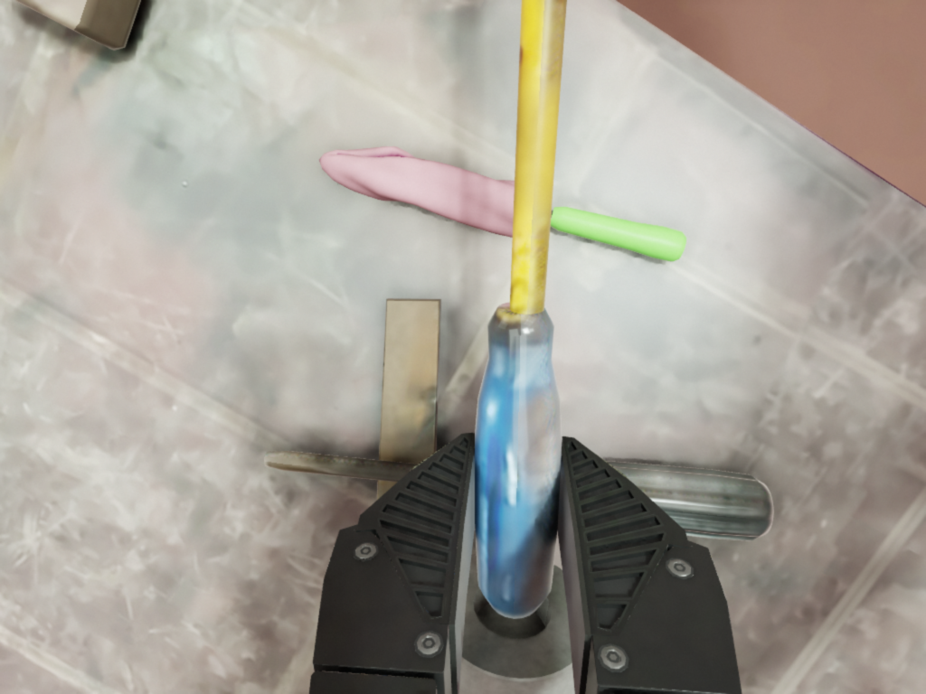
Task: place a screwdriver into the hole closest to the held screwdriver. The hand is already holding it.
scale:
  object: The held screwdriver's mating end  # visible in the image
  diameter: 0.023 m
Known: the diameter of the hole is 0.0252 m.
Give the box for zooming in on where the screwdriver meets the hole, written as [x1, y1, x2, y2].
[290, 364, 620, 694]
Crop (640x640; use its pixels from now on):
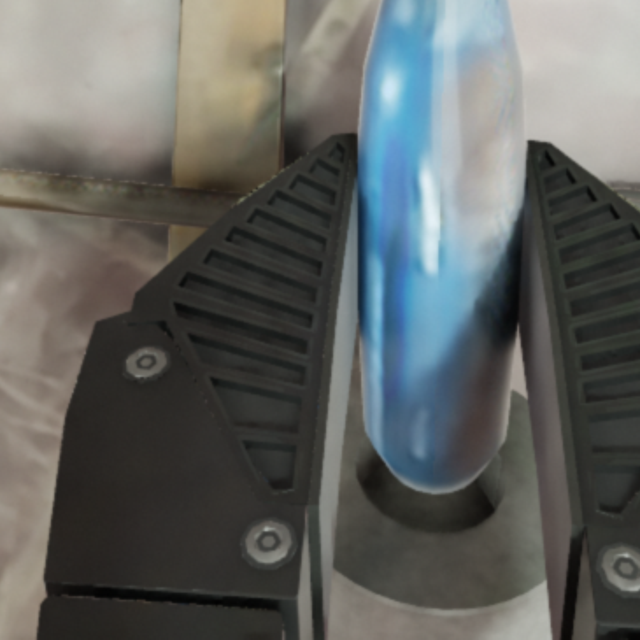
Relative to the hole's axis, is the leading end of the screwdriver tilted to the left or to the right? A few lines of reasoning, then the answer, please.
Leading end at (433, 460)
50 mm back along its center line: (443, 200)
If it were straight, that would be at (466, 202)
The difference has a component of 23.4 px to the left
At about 6.9 px/mm, that's 23.4 / 6.9 = 3.4 mm
Its rear end leans asin(3.4 / 50) = 4° that way, so its leading end points to the right
Answer: Right
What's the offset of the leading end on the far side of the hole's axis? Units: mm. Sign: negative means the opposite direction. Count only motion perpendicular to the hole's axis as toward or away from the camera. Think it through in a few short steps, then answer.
Leading end at (433, 460), hole at (430, 468)
Gap along the axis ≈ 5.1 mm
Pushed straight in, it lands at (430, 483)
Its miss has a component of 15.1 px nearer to the camera
Scale that way ≈ 4.8 px/mm
Offset = 15.1 / 4.8 = 3.1 mm
Answer: -3.1
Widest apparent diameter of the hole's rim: 153 px
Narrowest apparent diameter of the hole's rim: 119 px
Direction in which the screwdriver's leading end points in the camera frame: [0.01, 0.93, 0.36]
